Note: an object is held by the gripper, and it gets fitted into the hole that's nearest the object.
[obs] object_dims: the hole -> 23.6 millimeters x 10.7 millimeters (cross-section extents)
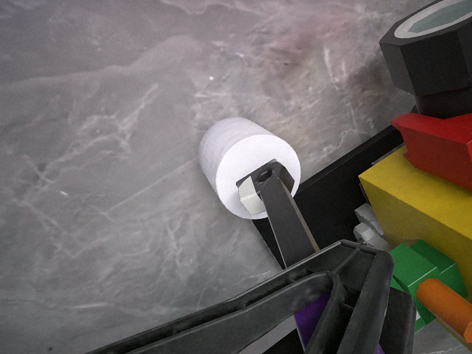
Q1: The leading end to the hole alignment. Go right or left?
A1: right

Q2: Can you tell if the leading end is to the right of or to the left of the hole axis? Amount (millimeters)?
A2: 4.3 mm left

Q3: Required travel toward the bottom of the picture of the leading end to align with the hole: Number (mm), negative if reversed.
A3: 6.4

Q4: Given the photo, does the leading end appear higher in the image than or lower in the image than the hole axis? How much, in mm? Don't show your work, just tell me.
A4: 6.4 mm higher

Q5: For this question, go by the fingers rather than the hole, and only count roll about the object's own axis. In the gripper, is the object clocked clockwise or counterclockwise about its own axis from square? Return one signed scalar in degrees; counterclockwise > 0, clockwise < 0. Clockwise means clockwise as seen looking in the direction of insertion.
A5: 6

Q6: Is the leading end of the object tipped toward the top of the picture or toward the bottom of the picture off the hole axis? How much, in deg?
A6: 5 degrees up

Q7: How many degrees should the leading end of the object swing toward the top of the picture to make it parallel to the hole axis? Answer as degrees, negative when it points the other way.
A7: -5

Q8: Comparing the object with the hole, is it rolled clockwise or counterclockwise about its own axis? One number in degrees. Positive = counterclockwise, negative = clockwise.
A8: 7

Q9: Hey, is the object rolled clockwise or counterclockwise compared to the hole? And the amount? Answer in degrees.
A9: 7 degrees counterclockwise

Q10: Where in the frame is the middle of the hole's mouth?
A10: x=259, y=178

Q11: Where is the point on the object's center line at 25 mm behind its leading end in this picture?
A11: x=273, y=204

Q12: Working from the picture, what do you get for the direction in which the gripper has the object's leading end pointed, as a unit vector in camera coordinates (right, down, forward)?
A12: [-0.10, -0.41, 0.91]

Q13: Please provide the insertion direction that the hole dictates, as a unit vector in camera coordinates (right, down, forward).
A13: [-0.26, -0.31, 0.91]

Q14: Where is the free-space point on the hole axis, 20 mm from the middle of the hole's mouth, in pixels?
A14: x=274, y=192

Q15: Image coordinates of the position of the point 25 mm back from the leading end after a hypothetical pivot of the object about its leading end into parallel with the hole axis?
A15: x=284, y=198

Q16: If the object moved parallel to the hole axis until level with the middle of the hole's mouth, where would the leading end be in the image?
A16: x=251, y=167
